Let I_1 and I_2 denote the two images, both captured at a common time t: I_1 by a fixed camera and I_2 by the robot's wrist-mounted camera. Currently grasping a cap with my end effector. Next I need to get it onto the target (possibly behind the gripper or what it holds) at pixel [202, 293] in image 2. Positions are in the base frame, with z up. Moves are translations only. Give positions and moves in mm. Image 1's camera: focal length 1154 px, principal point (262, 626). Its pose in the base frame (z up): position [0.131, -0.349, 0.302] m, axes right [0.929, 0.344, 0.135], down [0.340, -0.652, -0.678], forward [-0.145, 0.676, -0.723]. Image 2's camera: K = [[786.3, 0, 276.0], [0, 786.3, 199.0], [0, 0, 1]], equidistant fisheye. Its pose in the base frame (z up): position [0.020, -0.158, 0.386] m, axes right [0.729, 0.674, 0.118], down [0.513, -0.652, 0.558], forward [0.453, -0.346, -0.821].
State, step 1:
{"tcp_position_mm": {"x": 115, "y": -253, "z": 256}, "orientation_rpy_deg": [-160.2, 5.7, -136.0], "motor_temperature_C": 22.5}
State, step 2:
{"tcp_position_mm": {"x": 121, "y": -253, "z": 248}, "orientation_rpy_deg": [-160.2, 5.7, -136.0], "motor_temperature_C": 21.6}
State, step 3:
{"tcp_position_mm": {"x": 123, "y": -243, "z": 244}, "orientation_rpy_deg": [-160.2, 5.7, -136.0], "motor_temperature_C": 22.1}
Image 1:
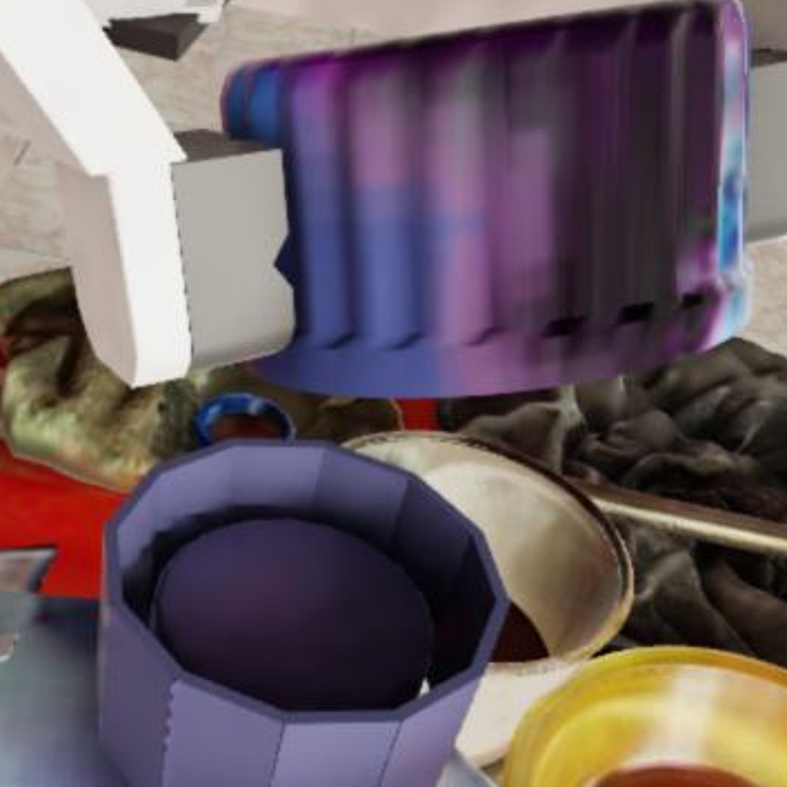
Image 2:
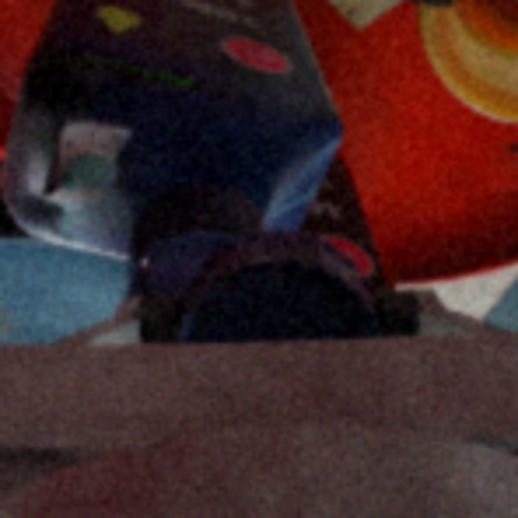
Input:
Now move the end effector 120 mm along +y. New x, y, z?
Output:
{"x": 123, "y": -123, "z": 244}
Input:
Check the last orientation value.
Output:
[-160.2, 5.7, -136.0]
